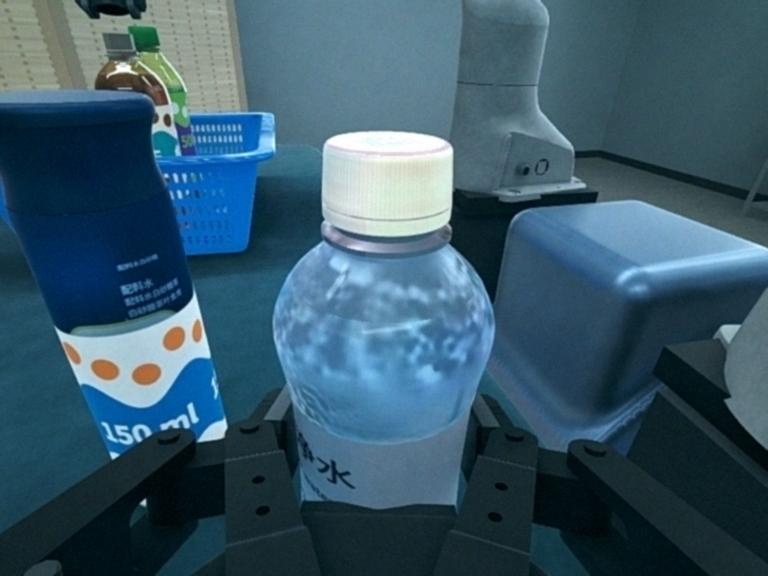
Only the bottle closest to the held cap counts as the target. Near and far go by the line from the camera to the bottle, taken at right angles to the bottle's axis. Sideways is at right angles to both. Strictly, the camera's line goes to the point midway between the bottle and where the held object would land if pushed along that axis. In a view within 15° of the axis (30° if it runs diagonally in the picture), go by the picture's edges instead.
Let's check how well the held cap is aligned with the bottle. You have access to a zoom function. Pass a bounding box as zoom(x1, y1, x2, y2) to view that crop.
zoom(40, 0, 140, 100)
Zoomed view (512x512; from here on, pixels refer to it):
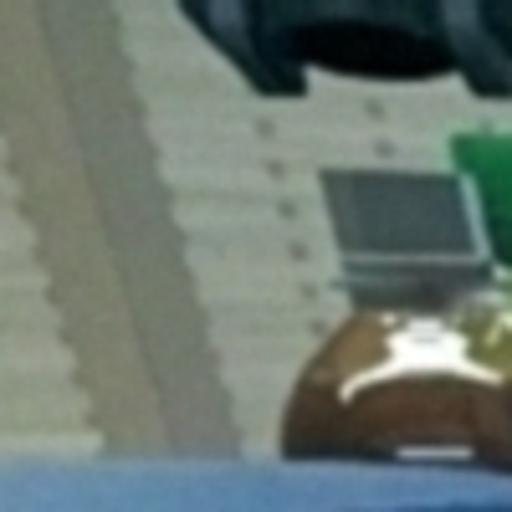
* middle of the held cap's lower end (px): (369, 51)
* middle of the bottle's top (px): (395, 172)
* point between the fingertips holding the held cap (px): (367, 36)
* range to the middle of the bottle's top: 51.4 cm
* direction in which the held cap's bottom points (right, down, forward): [0.07, 0.96, 0.26]
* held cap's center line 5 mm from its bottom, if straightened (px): (360, 17)
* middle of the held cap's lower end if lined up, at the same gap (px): (364, 48)
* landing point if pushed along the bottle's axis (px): (399, 173)
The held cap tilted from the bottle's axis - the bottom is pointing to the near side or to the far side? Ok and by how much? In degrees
15° to the near side
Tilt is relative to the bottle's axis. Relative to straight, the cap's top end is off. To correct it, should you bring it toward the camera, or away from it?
toward
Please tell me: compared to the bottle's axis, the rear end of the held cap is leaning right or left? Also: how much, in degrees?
2° right
